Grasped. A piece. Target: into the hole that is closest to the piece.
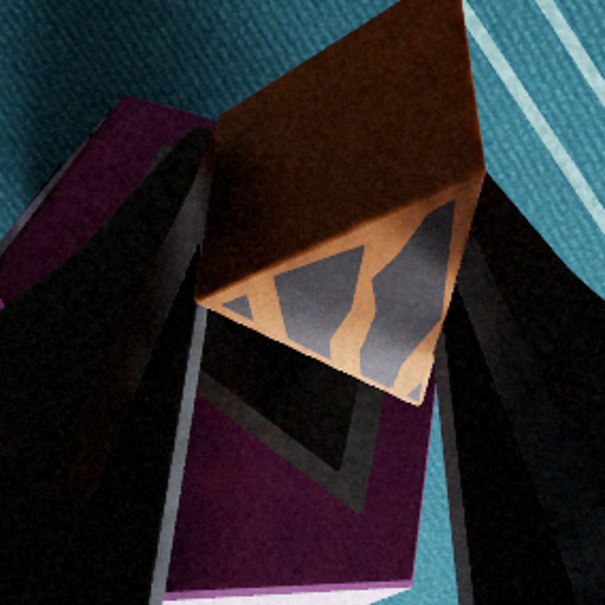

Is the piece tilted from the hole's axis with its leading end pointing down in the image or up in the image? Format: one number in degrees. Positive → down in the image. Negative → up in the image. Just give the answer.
-10
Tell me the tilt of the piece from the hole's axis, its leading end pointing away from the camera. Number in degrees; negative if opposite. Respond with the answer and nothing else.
-2
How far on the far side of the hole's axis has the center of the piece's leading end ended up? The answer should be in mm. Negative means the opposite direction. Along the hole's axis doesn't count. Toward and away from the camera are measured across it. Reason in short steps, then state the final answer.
Leading end at (315, 261), hole at (254, 311)
Gap along the axis ≈ 19.9 mm
Pushed straight in, it lands at (237, 321)
Its miss has a component of 19.7 px toward the camera
Scale that way ≈ 4.81 px/mm
Offset = 19.7 / 4.81 = 4.1 mm
Answer: -4.1
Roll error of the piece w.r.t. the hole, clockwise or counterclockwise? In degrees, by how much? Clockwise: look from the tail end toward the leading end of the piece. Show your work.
Across its leading end, its midline runs from (313, 359) to (318, 177)
Matched to the hole, that would run from (287, 341) to (338, 195)
So it's rolled about 20° counterclockwise
Answer: counterclockwise, 20°
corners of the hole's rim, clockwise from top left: (181, 172), (372, 321), (339, 473), (108, 300)
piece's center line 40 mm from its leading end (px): (567, 152)
